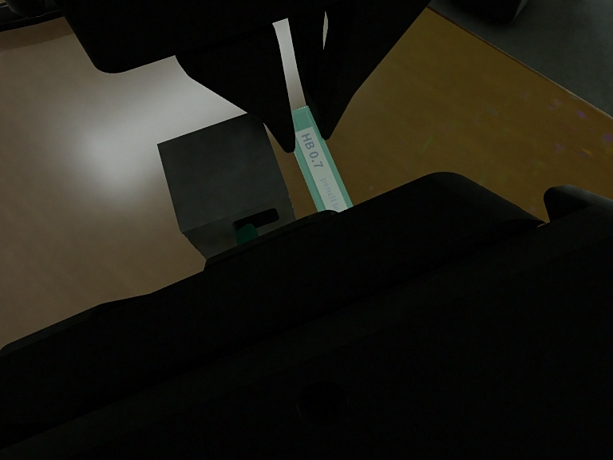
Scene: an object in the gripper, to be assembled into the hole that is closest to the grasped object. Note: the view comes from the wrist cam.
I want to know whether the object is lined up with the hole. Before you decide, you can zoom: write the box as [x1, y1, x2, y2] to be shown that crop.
[180, 160, 300, 280]
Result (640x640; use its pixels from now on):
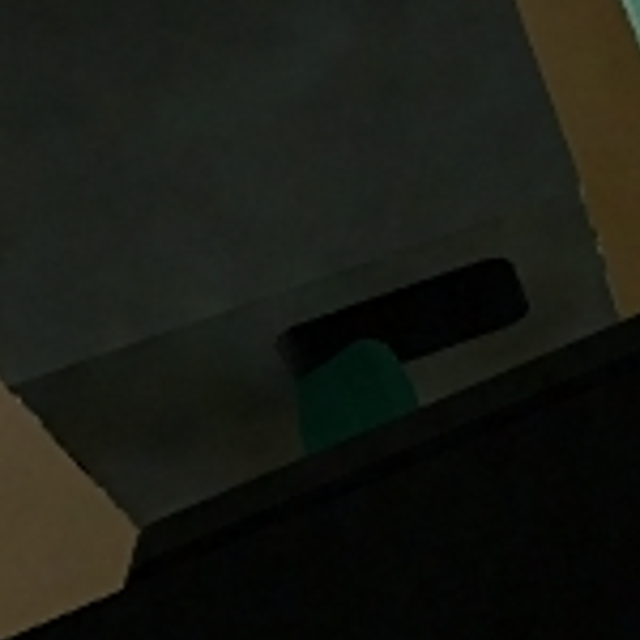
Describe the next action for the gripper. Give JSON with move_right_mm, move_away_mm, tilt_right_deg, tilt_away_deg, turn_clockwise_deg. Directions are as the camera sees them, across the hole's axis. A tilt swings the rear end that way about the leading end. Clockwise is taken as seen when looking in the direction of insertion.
{"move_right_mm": 3.8, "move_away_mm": -1.5, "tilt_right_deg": 0, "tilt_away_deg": 1, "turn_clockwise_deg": 32}
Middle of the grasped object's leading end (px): (341,363)
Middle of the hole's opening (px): (404,326)
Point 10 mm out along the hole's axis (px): (459,494)
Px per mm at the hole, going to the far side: 7.7
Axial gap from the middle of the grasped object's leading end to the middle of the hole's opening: 0.3 mm
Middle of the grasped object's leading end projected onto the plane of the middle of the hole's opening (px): (339,358)
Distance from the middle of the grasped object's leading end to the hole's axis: 4.0 mm
